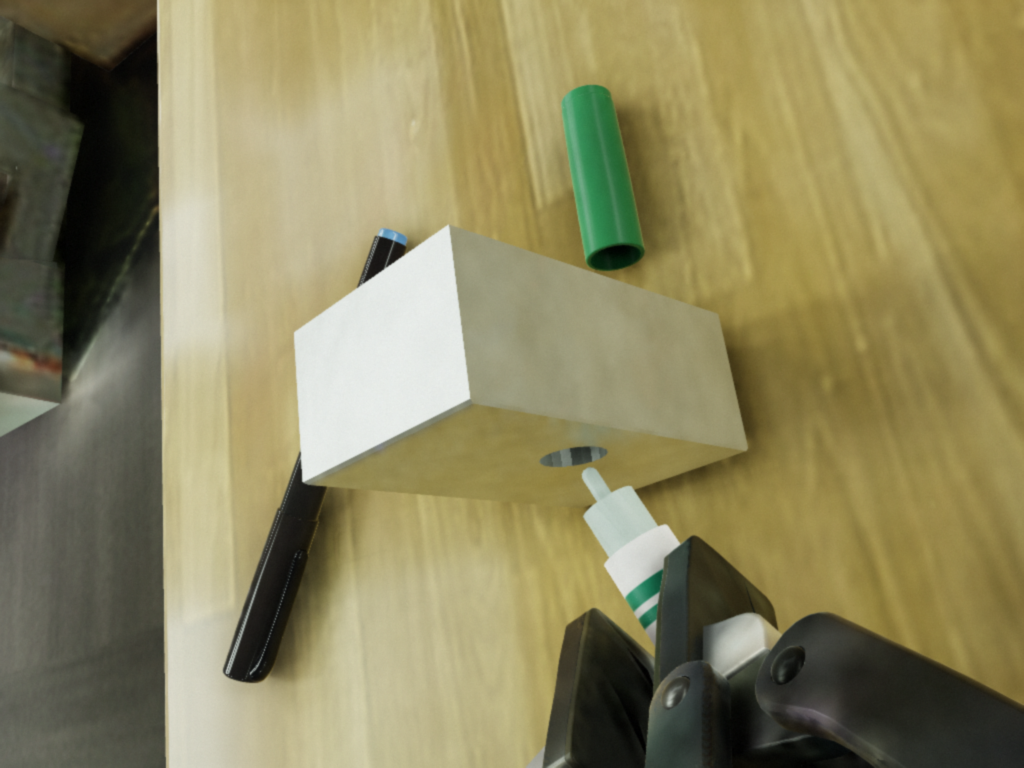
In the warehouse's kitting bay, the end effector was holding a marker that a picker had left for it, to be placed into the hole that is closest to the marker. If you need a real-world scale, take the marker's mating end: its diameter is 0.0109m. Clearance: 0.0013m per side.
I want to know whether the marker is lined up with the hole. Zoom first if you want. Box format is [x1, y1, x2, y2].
[500, 380, 720, 600]
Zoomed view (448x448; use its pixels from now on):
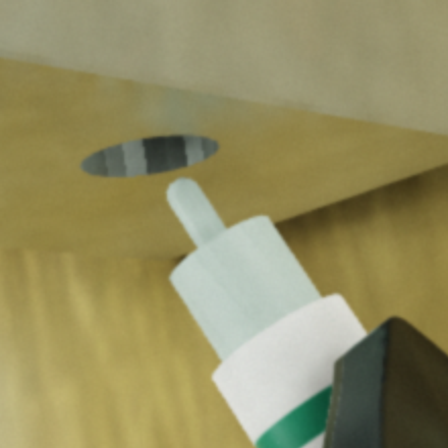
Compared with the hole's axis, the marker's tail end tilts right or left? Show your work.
Leading end at (174, 180)
20 mm back along its center line: (290, 358)
If it were straight, that would be at (208, 389)
The difference has a component of 85.8 px right
At about 10.9 px/mm, that's 85.8 / 10.9 = 7.9 mm
Its tail end leans asin(7.9 / 20) = 23° that way, so its leading end points left
So: right
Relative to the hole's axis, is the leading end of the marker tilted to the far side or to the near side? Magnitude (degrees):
far side, 2°
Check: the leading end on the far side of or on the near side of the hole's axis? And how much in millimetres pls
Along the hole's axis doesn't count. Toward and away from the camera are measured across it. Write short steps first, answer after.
Leading end at (174, 180), hole at (149, 156)
Gap along the axis ≈ 2.8 mm
Pushed straight in, it lands at (170, 152)
Its miss has a component of 1.0 px to the near side
Scale that way ≈ 2.72 px/mm
Offset = 1.0 / 2.72 = 0.4 mm
So: near side, 0.4 mm
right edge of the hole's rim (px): (219, 145)
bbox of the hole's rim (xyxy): [80, 135, 218, 177]
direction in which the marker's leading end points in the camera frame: [-0.50, -0.78, 0.36]
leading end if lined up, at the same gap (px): (154, 184)
